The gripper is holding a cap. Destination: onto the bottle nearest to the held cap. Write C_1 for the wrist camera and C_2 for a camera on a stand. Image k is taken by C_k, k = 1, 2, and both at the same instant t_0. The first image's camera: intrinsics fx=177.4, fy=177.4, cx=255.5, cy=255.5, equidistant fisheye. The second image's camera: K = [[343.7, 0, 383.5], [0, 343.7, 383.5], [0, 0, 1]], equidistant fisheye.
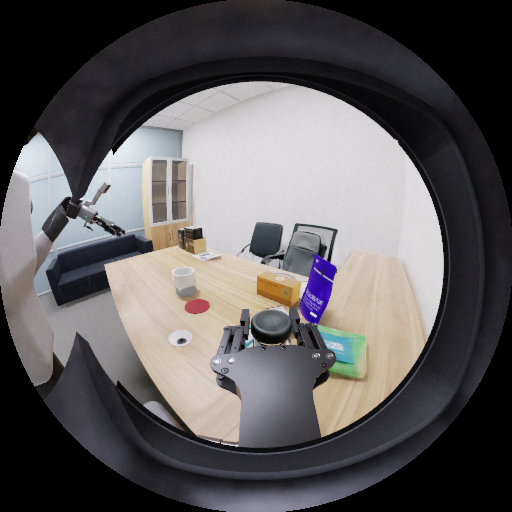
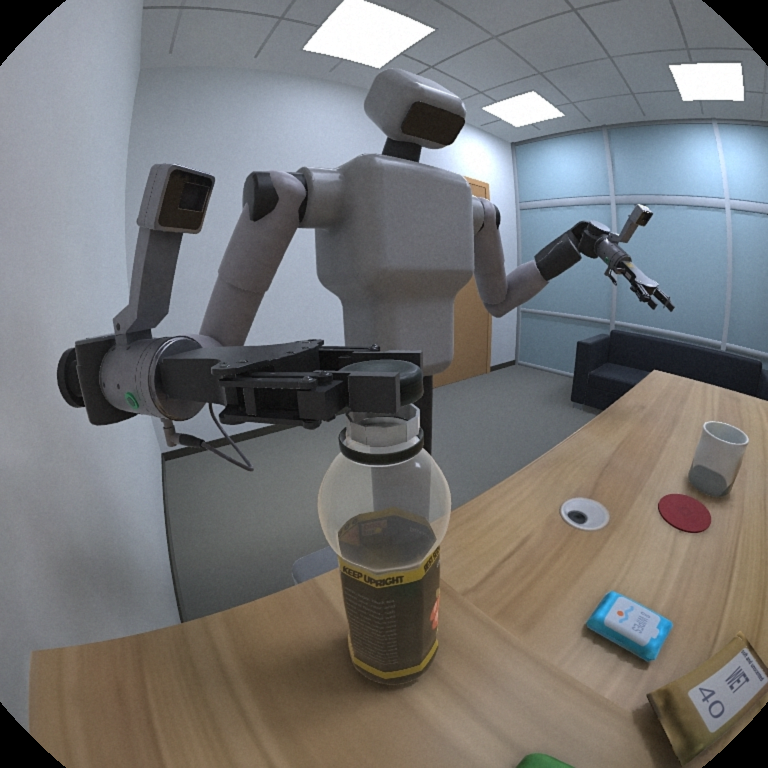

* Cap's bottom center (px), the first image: (271, 329)
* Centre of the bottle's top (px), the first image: (271, 334)
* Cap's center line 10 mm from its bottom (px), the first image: (271, 322)
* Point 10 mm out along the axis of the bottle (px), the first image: (271, 327)
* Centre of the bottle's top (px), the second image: (382, 412)
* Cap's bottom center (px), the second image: (379, 394)
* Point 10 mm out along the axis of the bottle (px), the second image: (381, 392)
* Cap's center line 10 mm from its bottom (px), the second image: (377, 374)
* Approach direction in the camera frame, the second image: [0.04, 0.95, 0.30]
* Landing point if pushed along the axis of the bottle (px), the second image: (380, 411)
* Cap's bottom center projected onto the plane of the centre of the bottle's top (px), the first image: (270, 335)
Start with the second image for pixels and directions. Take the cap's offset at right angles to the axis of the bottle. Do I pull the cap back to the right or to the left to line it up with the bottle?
right
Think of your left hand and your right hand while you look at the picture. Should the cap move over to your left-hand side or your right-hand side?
It should move over to the right-hand side.
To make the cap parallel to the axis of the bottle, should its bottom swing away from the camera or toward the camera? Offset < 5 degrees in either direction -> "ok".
ok
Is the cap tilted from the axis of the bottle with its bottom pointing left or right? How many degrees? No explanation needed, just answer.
Right, 1 degree
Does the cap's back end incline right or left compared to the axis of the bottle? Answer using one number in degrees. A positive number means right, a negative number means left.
-1
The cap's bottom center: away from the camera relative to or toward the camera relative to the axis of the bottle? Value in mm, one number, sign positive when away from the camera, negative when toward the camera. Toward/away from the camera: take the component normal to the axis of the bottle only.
0.9
